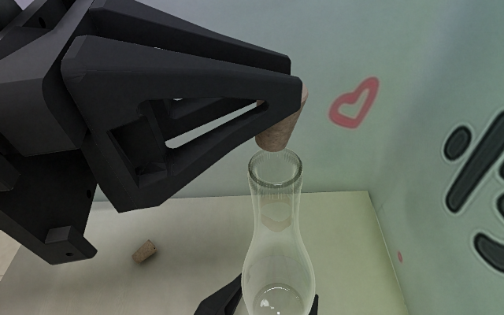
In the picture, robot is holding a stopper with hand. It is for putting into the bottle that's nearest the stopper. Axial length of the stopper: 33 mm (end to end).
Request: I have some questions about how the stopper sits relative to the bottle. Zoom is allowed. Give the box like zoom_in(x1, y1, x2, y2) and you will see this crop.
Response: zoom_in(210, 100, 310, 200)
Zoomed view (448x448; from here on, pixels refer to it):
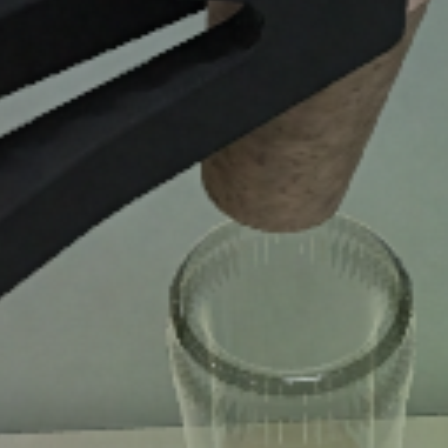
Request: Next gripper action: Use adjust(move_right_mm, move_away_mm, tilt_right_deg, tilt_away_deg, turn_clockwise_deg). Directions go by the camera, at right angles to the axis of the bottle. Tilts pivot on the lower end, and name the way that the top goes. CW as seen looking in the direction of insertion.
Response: adjust(1.7, -11.6, -11, -1, 0)
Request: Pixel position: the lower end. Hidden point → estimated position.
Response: [271, 185]
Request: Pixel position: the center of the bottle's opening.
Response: [290, 289]
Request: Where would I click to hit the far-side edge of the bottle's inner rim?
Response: [286, 218]
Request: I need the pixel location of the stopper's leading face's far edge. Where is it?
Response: [269, 136]
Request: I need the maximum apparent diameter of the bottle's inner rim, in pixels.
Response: 194
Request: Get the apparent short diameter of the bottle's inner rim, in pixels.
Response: 147
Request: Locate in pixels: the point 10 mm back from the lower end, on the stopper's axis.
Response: [286, 121]
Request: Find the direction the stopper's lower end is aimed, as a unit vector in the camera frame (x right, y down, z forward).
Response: [-0.11, 0.67, 0.74]
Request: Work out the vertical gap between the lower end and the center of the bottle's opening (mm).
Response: 5
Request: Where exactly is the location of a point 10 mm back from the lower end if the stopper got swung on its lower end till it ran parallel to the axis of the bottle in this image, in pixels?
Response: [268, 122]
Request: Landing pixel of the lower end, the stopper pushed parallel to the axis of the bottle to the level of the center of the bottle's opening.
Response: [272, 214]
